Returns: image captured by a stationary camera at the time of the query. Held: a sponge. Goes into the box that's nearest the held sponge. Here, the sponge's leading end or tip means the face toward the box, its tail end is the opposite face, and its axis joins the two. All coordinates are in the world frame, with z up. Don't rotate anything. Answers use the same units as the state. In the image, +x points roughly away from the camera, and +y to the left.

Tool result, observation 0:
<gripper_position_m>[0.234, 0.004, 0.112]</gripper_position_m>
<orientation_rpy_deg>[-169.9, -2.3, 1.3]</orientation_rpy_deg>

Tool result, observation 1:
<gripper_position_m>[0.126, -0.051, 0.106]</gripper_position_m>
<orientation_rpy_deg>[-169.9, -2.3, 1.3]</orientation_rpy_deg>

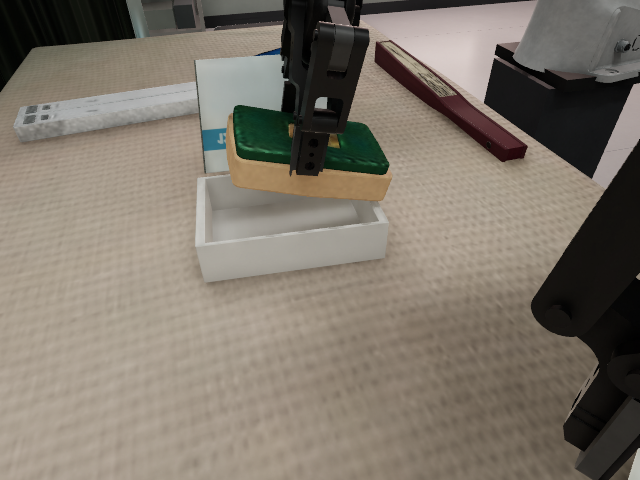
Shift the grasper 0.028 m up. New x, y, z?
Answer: [0.126, -0.051, 0.134]
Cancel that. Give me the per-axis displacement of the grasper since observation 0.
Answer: [-0.108, -0.055, -0.006]
